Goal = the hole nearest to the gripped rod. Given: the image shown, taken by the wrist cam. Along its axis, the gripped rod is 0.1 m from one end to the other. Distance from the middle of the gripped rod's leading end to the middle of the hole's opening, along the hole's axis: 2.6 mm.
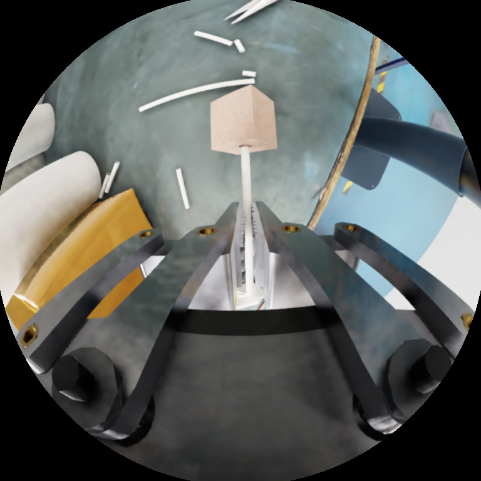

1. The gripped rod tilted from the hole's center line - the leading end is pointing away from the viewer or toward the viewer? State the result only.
Away
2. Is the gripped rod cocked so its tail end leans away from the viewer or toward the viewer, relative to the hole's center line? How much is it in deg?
5° toward
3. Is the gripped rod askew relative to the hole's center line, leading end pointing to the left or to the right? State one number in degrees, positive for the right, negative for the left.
0
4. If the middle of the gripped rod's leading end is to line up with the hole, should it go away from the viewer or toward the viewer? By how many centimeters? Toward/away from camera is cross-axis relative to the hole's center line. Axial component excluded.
Unclear from this view: somewhere between 0.2 cm away and 1.4 cm away. I'd look again from closer, or from another side.
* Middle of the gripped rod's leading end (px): (244, 147)
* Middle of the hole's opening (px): (245, 146)
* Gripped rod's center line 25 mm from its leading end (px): (246, 184)
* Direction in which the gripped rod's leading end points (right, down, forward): [-0.04, -0.98, -0.20]
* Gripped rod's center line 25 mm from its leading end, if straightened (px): (246, 185)
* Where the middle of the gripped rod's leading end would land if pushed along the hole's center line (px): (244, 144)
